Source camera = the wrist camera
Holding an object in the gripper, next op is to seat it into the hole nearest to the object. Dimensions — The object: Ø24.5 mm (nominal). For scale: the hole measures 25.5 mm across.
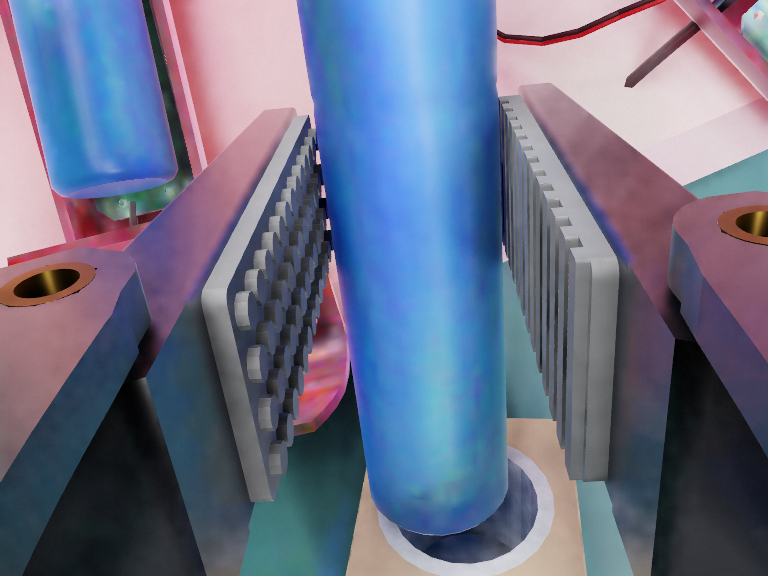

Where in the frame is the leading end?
(438, 488)
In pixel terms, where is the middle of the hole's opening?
(464, 500)
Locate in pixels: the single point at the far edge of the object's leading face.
(436, 443)
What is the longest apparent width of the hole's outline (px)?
146
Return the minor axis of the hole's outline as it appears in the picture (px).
117
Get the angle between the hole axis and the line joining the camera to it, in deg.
39.5
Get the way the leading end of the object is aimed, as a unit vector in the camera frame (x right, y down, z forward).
[0.10, 0.87, 0.48]
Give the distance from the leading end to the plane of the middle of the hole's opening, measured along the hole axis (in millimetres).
1.0
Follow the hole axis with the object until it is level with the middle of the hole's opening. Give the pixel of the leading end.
(439, 492)
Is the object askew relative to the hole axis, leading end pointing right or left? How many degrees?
0.0 degrees
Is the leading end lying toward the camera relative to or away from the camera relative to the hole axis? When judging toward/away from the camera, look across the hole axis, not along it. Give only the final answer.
Away
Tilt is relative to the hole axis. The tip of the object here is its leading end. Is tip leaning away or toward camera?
toward
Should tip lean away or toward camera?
away
